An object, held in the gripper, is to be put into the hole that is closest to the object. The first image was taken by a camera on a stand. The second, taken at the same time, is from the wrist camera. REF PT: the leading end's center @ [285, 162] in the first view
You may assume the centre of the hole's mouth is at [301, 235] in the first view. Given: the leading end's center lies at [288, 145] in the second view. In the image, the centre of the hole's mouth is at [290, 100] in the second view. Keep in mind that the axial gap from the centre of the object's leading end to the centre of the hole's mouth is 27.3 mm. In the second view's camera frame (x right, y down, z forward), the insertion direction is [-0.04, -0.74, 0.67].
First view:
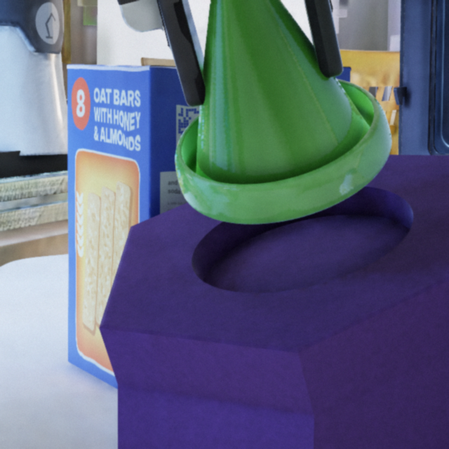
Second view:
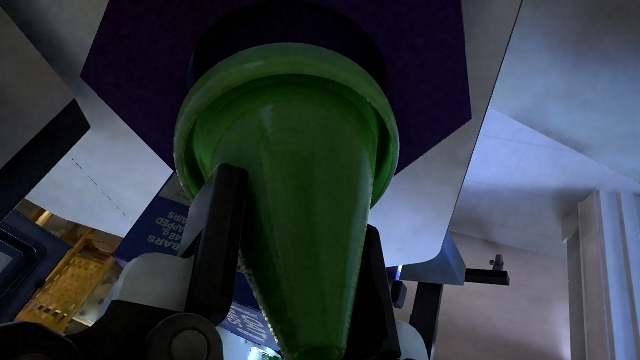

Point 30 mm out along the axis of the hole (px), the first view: [280, 154]
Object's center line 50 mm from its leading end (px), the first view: [249, 26]
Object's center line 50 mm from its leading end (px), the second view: [305, 269]
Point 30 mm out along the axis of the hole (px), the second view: [289, 154]
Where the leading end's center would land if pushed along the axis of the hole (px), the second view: [289, 97]
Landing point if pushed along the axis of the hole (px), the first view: [304, 236]
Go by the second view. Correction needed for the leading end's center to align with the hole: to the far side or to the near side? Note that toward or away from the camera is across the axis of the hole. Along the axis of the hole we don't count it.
Far side
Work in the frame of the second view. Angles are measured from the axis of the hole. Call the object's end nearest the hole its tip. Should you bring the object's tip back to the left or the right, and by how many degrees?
The right, 5°
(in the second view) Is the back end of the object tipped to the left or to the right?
right
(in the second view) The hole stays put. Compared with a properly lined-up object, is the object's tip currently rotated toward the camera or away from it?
The tip is rotated 8° away from the camera.
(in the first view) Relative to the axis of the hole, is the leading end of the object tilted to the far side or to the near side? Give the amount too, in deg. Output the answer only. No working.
Far side, 9°
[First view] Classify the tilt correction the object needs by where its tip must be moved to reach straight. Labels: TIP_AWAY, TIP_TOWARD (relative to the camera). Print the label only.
TIP_TOWARD
